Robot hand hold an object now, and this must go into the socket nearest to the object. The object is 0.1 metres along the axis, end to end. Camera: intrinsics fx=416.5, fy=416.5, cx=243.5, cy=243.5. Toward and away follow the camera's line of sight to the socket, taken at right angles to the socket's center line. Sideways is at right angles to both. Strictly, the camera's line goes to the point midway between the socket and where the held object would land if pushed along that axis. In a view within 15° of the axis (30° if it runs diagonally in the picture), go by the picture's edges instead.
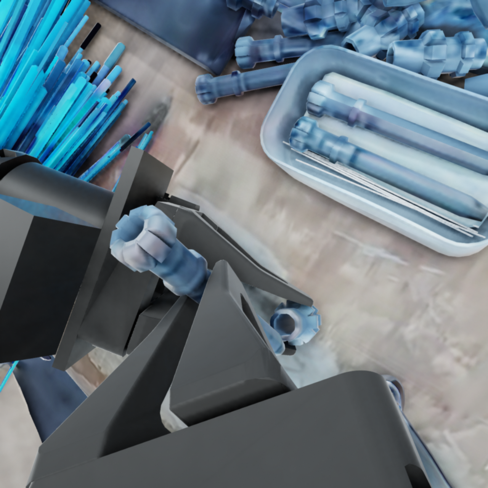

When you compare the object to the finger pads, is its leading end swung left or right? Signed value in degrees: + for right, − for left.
3
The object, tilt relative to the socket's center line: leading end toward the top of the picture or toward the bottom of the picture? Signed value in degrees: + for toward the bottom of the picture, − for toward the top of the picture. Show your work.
Leading end at (278, 348)
50 mm back along its center line: (223, 303)
If it were straight, that would be at (230, 367)
The difference has a component of 64.3 px toward the top of the picture
At about 2.94 px/mm, that's 64.3 / 2.94 = 21.9 mm
Its tail end leans asin(21.9 / 50) = 26° that way, so its leading end points toward the bottom of the picture
=> 26
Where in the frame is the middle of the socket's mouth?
(284, 324)
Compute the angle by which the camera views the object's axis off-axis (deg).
30°
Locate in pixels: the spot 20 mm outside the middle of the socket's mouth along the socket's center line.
(269, 328)
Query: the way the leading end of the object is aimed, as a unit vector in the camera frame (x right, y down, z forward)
[0.45, 0.51, 0.73]
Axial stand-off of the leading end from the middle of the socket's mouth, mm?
8.7 mm
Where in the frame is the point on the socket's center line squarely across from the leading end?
(278, 326)
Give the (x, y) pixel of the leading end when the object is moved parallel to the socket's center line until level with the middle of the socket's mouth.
(284, 345)
